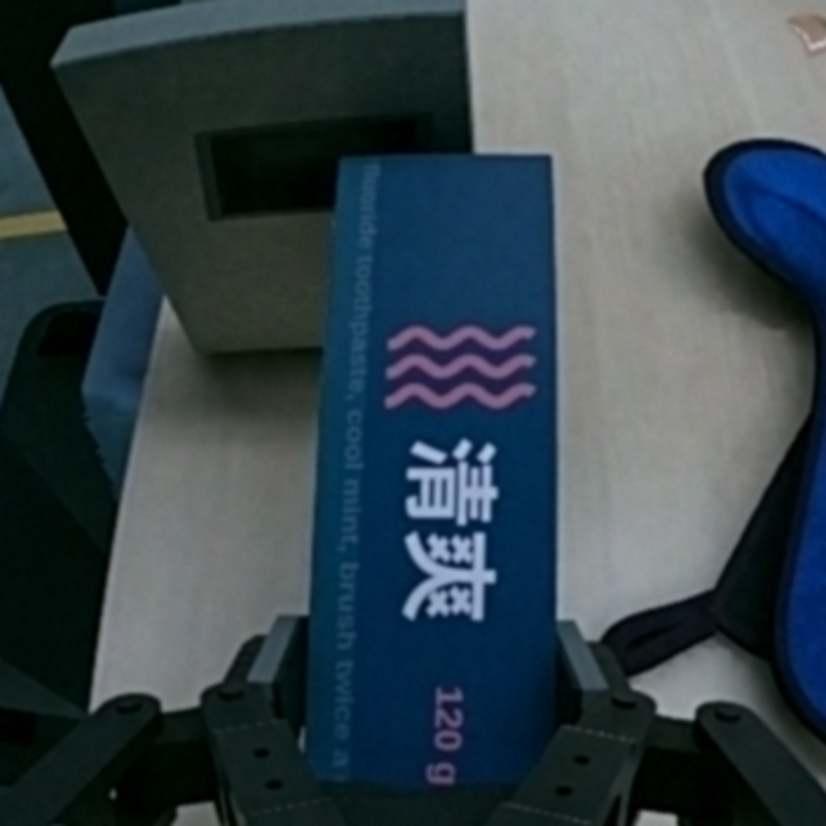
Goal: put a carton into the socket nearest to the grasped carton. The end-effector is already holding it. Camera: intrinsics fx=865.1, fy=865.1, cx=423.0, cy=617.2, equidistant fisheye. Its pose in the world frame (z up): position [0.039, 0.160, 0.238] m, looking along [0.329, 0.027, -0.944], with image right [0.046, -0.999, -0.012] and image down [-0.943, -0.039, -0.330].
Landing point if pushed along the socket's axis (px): [440, 172]
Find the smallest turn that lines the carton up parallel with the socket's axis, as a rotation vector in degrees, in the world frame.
[0, 14, 0]
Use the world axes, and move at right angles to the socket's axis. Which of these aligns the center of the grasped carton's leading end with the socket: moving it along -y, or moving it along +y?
+y
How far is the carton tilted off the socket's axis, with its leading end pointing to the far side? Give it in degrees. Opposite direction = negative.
-14
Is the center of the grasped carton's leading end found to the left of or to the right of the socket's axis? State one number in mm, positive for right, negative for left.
33.6
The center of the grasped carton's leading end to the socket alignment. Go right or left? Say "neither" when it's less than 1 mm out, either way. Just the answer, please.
Left
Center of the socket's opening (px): [311, 168]
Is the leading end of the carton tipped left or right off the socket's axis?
Left
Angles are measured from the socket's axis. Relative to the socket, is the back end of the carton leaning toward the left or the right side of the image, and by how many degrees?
Toward the right side, 2 degrees
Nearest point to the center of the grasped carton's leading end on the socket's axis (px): [309, 179]
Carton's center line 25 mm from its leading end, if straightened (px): [436, 251]
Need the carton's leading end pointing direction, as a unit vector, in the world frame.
[0.97, 0.00, 0.24]
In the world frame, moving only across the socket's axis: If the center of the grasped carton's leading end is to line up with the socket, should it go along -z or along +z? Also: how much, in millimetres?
1.2 mm +z
